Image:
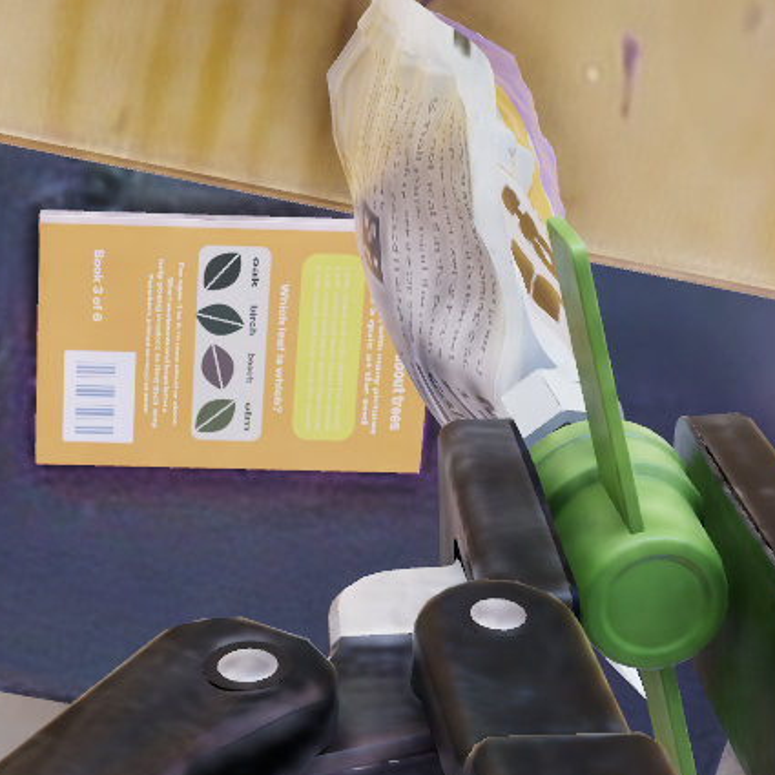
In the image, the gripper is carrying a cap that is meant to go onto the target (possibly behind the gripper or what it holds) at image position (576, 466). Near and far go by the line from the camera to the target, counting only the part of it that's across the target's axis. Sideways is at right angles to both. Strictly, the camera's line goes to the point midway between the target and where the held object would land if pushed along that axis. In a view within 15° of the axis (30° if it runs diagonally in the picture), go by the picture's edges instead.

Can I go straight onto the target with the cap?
No. Tilt the cap's rear end 3° closer to the camera, pivoting on its leading end. Then push it straight on.
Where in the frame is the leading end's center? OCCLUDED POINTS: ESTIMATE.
(594, 504)
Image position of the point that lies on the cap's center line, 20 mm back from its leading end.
(659, 607)
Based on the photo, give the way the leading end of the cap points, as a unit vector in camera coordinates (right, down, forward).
[-0.07, -0.33, 0.94]
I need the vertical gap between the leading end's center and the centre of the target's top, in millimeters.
8 mm
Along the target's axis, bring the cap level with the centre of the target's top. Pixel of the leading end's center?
(575, 471)
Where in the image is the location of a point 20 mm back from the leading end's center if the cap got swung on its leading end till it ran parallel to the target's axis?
(649, 600)
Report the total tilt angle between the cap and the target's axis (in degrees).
3°
